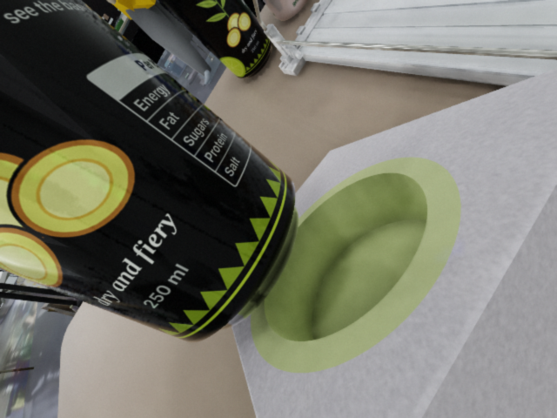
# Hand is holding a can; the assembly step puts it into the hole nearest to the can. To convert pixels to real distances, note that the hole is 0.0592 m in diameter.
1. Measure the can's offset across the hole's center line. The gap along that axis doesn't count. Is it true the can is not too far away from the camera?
No
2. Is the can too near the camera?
No
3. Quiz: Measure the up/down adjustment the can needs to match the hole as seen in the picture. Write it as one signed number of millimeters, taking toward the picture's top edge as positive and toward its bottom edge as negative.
+19.6 mm
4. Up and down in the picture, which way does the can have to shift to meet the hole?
Up
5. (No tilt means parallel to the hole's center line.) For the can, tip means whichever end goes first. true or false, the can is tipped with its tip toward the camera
false
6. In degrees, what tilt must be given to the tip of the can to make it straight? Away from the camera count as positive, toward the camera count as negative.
-8°
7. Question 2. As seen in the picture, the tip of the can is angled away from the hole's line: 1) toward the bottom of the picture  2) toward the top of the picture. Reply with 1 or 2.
2
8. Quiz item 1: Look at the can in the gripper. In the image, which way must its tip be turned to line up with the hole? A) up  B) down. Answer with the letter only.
B
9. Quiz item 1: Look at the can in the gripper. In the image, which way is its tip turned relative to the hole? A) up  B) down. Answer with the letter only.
A
